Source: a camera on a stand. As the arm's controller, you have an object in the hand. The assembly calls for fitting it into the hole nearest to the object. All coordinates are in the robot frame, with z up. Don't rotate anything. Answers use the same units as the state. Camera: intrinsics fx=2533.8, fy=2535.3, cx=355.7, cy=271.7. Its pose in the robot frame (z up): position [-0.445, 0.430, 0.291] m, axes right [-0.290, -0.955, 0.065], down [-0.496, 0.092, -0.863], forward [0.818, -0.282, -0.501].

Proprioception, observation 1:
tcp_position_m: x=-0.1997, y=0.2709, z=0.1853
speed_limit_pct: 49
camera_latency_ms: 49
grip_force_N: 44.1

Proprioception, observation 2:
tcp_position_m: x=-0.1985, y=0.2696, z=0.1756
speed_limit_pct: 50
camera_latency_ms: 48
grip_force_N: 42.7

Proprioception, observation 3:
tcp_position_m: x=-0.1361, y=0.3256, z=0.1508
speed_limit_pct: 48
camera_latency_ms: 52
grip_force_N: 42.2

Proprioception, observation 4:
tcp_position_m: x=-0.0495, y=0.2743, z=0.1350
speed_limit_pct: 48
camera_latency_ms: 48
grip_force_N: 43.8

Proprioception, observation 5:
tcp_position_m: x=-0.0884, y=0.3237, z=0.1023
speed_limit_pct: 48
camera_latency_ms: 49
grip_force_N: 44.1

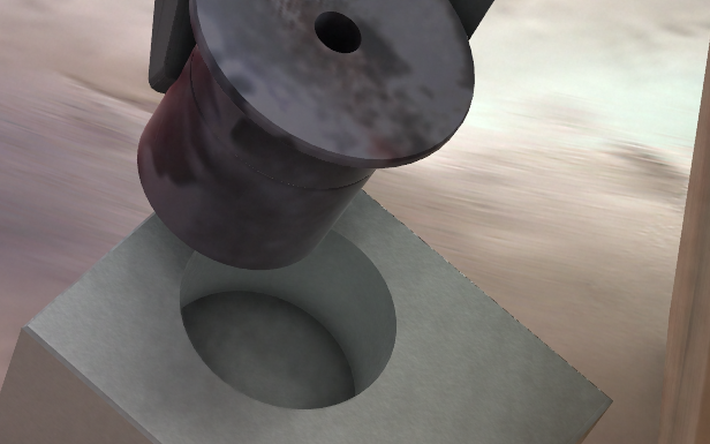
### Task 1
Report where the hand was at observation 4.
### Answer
x=-0.0495, y=0.2743, z=0.1350
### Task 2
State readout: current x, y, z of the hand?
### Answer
x=-0.0884, y=0.3237, z=0.1023
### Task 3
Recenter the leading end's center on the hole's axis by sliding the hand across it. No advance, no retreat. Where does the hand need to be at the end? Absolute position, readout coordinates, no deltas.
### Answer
x=-0.1049, y=0.3155, z=0.0921
